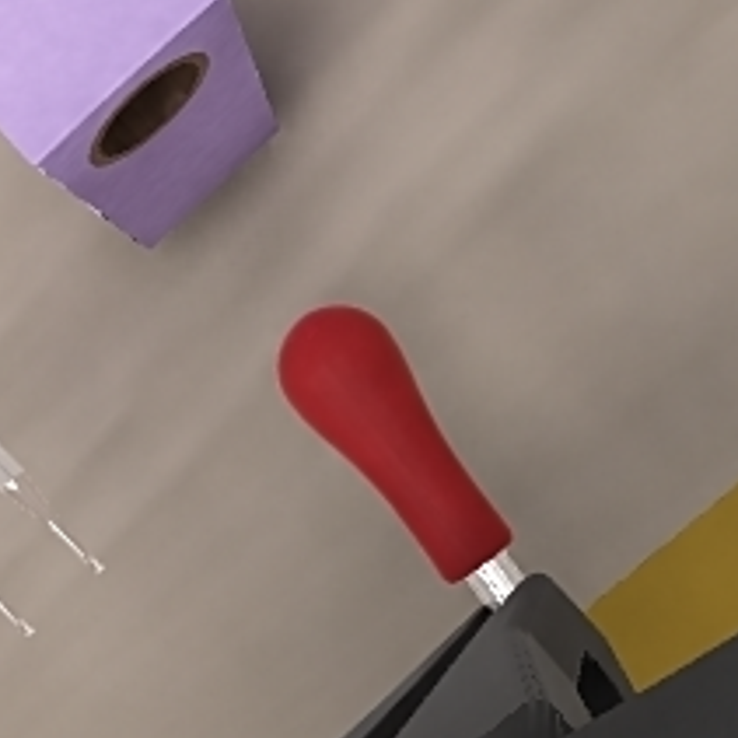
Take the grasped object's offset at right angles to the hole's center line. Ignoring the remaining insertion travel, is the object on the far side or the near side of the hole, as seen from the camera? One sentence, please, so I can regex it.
It is on the far side.

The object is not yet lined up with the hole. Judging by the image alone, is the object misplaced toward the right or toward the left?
Toward the left

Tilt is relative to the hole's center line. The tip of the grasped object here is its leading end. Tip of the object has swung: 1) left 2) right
2

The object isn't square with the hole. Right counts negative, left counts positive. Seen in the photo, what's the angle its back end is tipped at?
7°
